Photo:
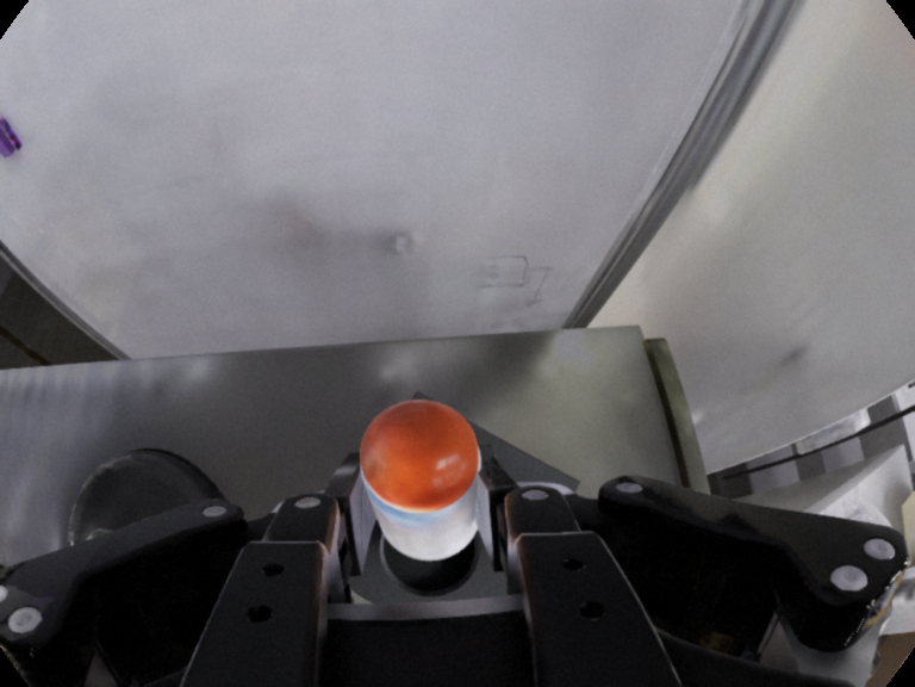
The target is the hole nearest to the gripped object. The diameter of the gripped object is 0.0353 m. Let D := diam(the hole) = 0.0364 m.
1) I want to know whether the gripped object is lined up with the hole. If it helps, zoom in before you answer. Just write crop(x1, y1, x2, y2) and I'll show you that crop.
crop(240, 407, 520, 687)
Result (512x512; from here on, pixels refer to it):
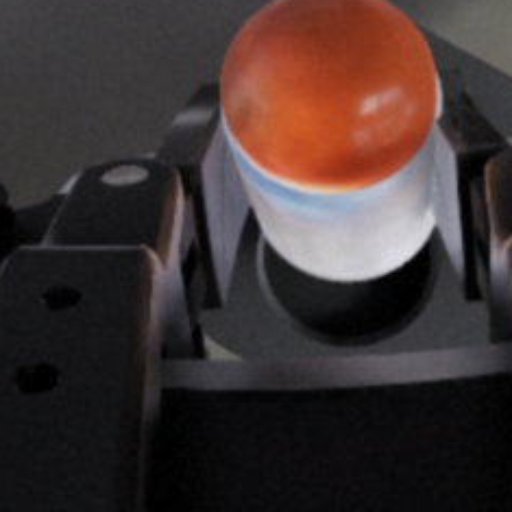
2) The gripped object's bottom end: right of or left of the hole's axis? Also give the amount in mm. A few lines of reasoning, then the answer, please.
Leading end at [347, 196], hole at [347, 260]
Gap along the axis ≈ 6.4 mm
Pushed straight in, it lands at [346, 197]
Its miss has a component of 1.7 px left
Scale that way ≈ 5.01 px/mm
Offset = 1.7 / 5.01 = 0.3 mm
Answer: left, 0.3 mm
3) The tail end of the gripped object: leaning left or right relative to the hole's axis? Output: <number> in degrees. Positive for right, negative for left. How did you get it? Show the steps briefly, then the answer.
Leading end at [347, 196]
50 mm back along its center line: [327, 77]
If it were straight, that would be at [352, 182]
The difference has a component of 27.8 px left
At about 7.91 px/mm, that's 27.8 / 7.91 = 3.5 mm
Its tail end leans asin(3.5 / 50) = 4° that way, so its leading end points right
Answer: -4
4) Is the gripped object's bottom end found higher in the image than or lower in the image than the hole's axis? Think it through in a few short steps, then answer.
Leading end at [347, 196], hole at [347, 260]
Gap along the axis ≈ 6.4 mm
Pushed straight in, it lands at [346, 197]
Its miss has a component of 63.3 px up in the image
Scale that way ≈ 4.81 px/mm
Offset = 63.3 / 4.81 = 13.2 mm
Answer: higher
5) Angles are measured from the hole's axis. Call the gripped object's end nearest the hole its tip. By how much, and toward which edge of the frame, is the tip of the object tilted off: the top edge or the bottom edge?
16° toward the bottom edge
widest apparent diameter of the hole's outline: 183 px
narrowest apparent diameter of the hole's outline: 172 px
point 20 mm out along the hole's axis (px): [349, 267]
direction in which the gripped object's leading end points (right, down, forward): [-0.01, 0.69, 0.72]
